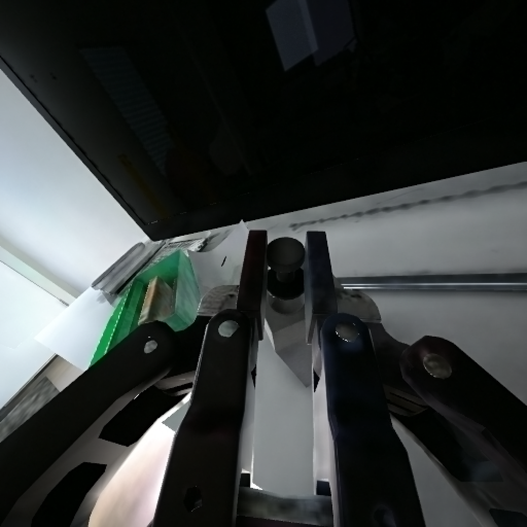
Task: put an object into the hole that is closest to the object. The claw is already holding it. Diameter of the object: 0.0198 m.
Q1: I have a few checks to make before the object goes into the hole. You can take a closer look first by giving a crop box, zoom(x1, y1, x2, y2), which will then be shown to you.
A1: zoom(210, 200, 360, 350)
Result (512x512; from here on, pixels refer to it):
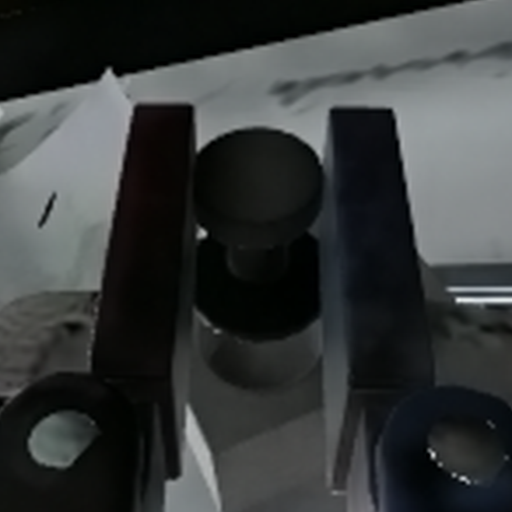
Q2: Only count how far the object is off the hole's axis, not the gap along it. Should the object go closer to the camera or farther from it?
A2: Farther
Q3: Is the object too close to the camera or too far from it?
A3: Too close
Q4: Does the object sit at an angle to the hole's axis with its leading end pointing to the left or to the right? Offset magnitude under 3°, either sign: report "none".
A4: none
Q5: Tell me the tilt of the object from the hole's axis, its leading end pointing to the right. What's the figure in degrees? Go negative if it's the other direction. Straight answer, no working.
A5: -1
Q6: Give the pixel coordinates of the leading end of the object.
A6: [258, 283]
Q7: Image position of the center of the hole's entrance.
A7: [260, 335]
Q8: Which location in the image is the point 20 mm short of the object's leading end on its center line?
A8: [255, 182]
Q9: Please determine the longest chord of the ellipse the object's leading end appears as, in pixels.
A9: 147 px
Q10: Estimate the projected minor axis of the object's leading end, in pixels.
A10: 117 px
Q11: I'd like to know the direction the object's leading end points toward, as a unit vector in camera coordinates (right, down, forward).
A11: [0.09, 0.66, 0.74]
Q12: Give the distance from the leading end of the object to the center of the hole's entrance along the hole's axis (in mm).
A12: 29 mm
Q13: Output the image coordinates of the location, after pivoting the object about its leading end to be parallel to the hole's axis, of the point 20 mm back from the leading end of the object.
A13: [252, 182]
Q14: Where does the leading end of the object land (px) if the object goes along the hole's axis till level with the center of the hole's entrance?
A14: [265, 389]
